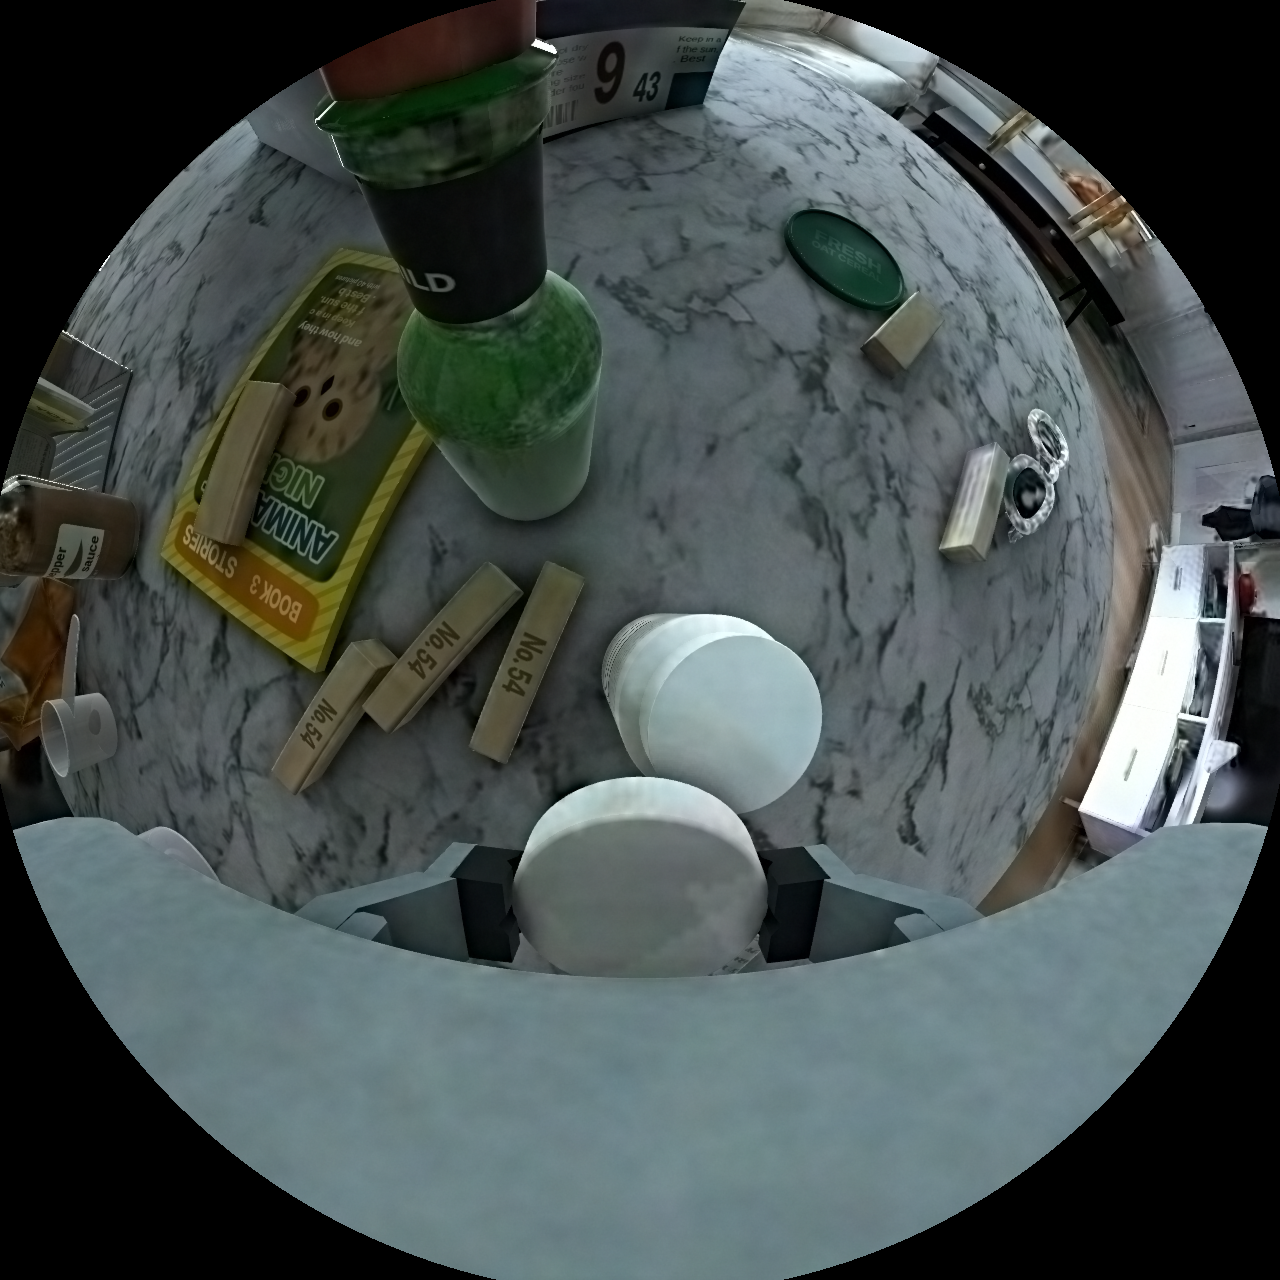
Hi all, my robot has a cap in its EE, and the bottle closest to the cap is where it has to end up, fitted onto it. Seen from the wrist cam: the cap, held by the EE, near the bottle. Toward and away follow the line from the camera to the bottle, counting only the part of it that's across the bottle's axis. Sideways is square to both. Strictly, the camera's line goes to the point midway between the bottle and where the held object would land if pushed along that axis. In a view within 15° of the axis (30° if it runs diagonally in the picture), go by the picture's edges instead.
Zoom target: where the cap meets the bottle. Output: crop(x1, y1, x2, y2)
crop(340, 390, 1010, 1060)
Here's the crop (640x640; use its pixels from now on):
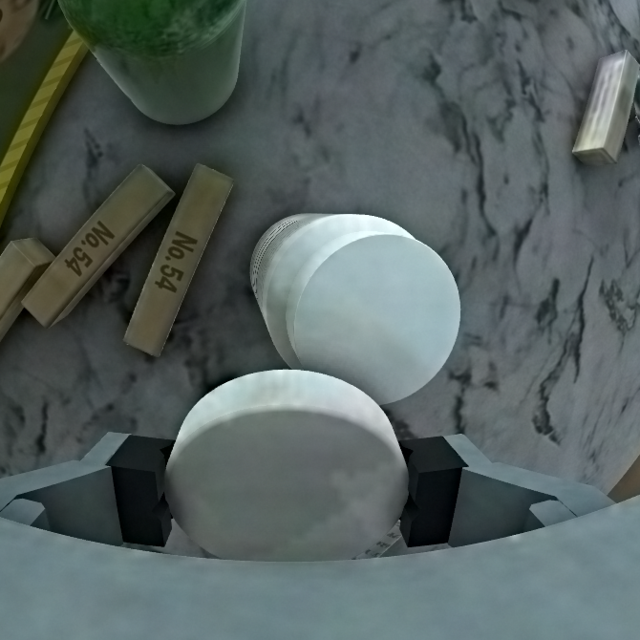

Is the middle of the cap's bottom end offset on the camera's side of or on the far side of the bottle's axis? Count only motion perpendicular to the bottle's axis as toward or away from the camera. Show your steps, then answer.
Leading end at (286, 463), bottle at (383, 324)
Gap along the axis ≈ 10.2 mm
Pushed straight on, it lands at (280, 440)
Its miss has a component of 44.6 px away from the camera
Scale that way ≈ 3.87 px/mm
Offset = 44.6 / 3.87 = 11.5 mm
Answer: far side

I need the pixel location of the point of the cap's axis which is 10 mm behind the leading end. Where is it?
(286, 495)

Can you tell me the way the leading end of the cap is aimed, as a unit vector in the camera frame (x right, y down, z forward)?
[0.00, -0.18, 0.98]

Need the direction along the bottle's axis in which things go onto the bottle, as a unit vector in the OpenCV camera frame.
[-0.14, -0.06, 0.99]

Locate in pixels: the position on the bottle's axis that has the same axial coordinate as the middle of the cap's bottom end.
(400, 336)

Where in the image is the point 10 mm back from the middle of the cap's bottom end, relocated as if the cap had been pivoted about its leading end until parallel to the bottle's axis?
(294, 491)
